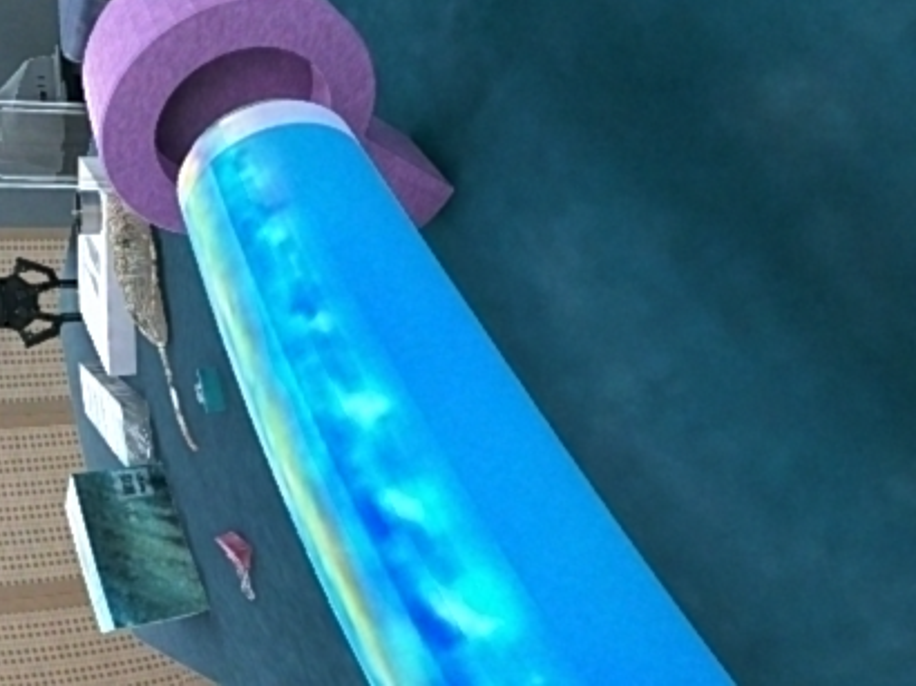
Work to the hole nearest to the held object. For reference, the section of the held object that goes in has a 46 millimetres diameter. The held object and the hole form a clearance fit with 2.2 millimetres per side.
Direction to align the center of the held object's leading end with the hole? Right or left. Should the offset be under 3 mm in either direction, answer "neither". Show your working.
Leading end at (263,164), hole at (246,129)
Gap along the axis ≈ 14.9 mm
Pushed straight in, it lands at (244,130)
Its miss has a component of 2.2 px left
Scale that way ≈ 3.71 px/mm
Offset = 2.2 / 3.71 = 0.6 mm
Final answer: neither

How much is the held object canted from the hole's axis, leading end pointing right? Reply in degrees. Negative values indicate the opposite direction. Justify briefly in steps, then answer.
Leading end at (263,164)
50 mm back along its center line: (338,319)
If it were straight, that would be at (352,313)
The difference has a component of 15.0 px left
At about 4.97 px/mm, that's 15.0 / 4.97 = 3.0 mm
Its back end leans asin(3.0 / 50) = 3° that way, so its leading end points right
Final answer: 3

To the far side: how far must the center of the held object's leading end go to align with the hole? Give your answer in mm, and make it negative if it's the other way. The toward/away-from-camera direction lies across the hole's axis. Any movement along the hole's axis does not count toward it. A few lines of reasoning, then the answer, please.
Leading end at (263,164), hole at (246,129)
Gap along the axis ≈ 14.9 mm
Pushed straight in, it lands at (244,130)
Its miss has a component of 0.1 px to the far side
Scale that way ≈ 2.81 px/mm
Offset = 0.1 / 2.81 = 0.0 mm
Final answer: 0.0
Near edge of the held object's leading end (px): (231,108)
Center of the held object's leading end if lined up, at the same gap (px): (265,163)
